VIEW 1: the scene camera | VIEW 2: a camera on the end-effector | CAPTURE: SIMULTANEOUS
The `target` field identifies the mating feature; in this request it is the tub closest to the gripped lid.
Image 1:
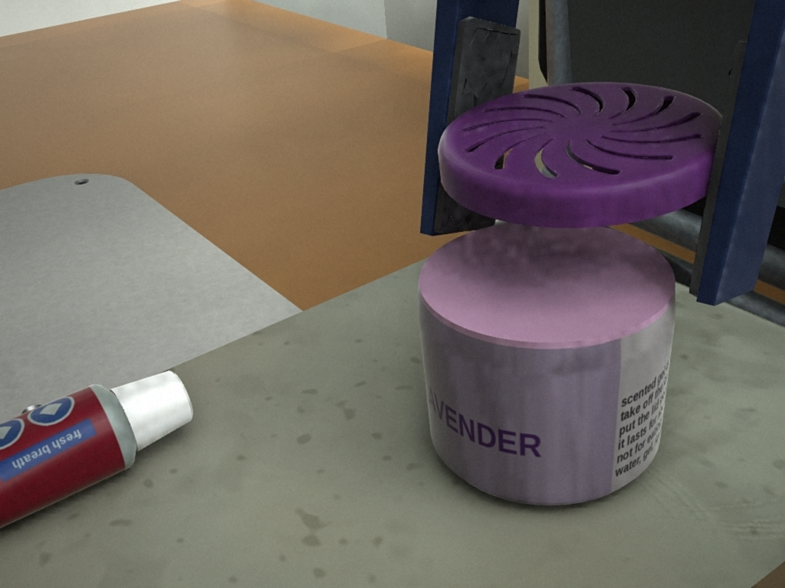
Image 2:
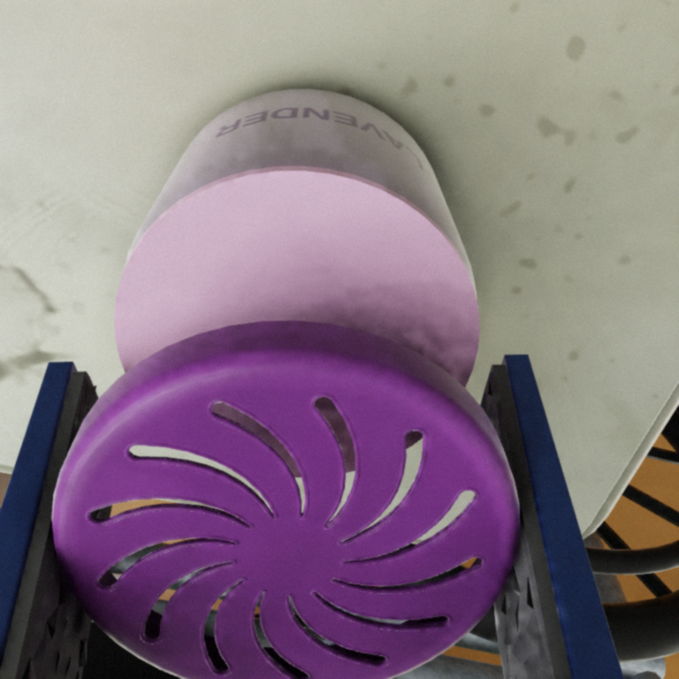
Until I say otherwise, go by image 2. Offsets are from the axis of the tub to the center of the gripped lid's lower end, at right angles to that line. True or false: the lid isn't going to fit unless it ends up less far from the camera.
True

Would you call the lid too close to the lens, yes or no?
No

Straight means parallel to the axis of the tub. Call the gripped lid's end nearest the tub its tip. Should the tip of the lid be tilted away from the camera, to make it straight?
No

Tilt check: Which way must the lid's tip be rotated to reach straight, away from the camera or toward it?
The tip must be rotated 3° toward the camera.

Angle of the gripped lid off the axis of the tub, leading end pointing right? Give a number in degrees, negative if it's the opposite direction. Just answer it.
-1

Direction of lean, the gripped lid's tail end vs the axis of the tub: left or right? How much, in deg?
1° right
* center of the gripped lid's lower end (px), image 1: (579, 162)
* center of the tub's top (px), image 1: (544, 274)
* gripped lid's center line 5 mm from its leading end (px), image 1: (579, 141)
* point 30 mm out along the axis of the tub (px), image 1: (545, 148)
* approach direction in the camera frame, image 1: [0.08, 0.87, 0.49]
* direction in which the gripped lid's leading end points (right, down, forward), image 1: [0.12, 0.85, 0.52]
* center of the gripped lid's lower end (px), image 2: (290, 513)
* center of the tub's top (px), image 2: (297, 344)
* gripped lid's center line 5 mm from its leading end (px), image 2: (289, 538)
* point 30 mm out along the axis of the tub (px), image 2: (288, 479)
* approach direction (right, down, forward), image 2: [-0.01, -0.55, 0.84]
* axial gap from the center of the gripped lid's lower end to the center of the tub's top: 22 mm
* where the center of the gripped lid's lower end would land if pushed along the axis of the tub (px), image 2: (296, 415)
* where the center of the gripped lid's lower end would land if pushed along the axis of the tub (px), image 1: (577, 250)

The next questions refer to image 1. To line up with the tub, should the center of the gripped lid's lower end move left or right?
left

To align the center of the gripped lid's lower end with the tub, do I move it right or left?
left

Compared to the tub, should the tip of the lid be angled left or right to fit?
Left.

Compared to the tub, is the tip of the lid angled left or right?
Right.
